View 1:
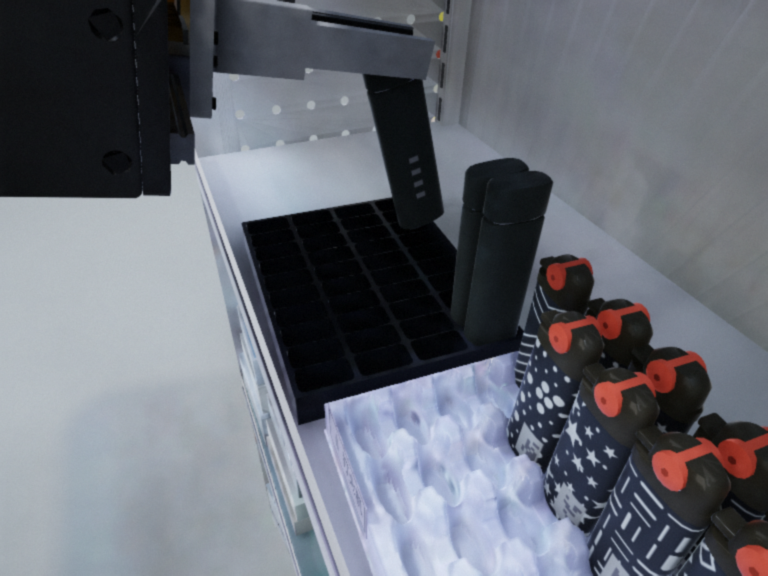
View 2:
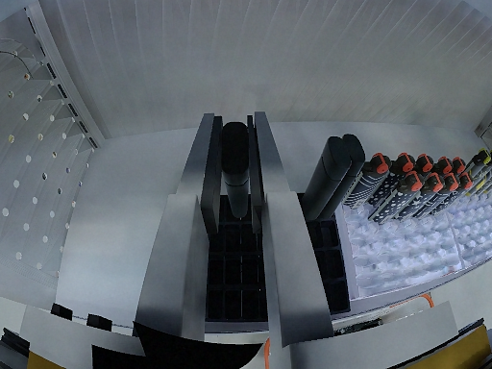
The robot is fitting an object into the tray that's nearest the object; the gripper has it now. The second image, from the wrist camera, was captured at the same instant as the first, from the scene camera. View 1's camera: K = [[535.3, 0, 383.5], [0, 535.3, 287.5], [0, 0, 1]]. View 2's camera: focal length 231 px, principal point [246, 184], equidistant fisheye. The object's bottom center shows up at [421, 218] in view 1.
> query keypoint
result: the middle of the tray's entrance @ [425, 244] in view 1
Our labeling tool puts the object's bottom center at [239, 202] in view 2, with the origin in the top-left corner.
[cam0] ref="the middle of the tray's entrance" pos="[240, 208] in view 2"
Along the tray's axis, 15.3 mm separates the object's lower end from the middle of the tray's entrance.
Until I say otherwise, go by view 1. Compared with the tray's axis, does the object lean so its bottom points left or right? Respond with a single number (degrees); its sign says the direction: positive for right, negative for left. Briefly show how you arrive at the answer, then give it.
Bottom at [421, 218]
50 mm back along its center line: [401, 122]
If it were straight, that would be at [429, 114]
The difference has a component of 26.5 px left
At about 2.46 px/mm, that's 26.5 / 2.46 = 10.8 mm
Its top leans asin(10.8 / 50) = 12° that way, so its bottom points right
So: 12
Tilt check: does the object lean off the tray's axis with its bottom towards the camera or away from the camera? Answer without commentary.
Away
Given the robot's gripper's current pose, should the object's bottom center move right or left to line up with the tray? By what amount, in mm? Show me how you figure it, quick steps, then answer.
Bottom at [421, 218], tray at [425, 244]
Gap along the axis ≈ 15.3 mm
Pushed straight in, it lands at [419, 245]
Its miss has a component of 5.9 px left
Scale that way ≈ 2.06 px/mm
Offset = 5.9 / 2.06 = 2.9 mm
So: Right, 2.9 mm
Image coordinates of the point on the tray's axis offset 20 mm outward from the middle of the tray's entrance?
[428, 209]
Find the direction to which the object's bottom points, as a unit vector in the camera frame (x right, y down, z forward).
[0.21, 0.69, 0.69]
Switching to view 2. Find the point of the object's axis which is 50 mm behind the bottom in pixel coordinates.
[237, 175]
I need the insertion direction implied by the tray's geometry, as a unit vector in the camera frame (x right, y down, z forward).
[0.02, 0.55, 0.83]
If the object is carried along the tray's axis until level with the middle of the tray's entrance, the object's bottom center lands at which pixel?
[240, 212]
